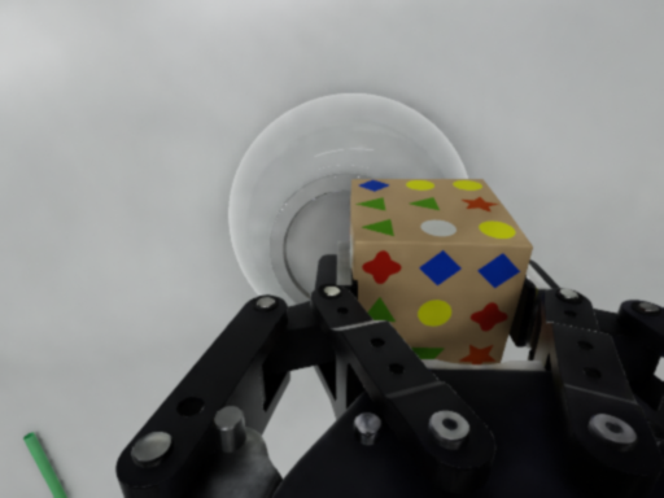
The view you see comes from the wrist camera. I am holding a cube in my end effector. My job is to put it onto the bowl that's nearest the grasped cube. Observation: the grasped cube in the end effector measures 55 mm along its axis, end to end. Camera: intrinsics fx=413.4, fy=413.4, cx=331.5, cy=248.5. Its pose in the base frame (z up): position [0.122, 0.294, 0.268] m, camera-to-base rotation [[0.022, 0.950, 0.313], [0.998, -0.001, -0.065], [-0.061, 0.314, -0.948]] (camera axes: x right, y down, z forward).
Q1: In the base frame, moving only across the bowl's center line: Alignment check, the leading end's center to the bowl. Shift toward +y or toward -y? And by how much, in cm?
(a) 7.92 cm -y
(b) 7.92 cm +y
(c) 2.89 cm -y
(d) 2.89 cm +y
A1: c
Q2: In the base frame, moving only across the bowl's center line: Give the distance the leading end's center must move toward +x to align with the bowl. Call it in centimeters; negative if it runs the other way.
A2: +1.06
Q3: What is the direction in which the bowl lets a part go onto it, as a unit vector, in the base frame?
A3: [0.00, 0.00, -1.00]
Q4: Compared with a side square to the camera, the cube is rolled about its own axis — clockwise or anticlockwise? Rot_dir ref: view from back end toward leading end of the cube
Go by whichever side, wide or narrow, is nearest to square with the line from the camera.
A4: Clockwise
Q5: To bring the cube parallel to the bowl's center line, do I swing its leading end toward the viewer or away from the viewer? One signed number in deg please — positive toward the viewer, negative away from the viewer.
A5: -12
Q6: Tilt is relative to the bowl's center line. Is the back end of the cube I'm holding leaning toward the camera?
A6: No.
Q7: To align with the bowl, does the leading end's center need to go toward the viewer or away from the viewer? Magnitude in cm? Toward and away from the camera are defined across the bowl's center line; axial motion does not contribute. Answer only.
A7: 0.63 cm away
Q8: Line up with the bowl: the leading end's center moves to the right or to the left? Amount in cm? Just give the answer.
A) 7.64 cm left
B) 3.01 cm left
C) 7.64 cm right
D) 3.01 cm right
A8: B
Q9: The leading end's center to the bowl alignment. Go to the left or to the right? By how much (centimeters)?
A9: 3.01 cm left
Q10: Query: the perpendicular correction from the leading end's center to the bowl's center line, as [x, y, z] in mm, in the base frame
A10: [10.6, -28.9, 0.0]
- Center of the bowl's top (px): (346, 253)
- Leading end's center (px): (410, 235)
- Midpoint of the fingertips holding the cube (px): (416, 263)
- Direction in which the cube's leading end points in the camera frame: [0.03, -0.50, 0.87]
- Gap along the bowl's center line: 0.66 cm
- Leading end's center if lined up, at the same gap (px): (345, 257)
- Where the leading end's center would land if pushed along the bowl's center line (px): (409, 231)
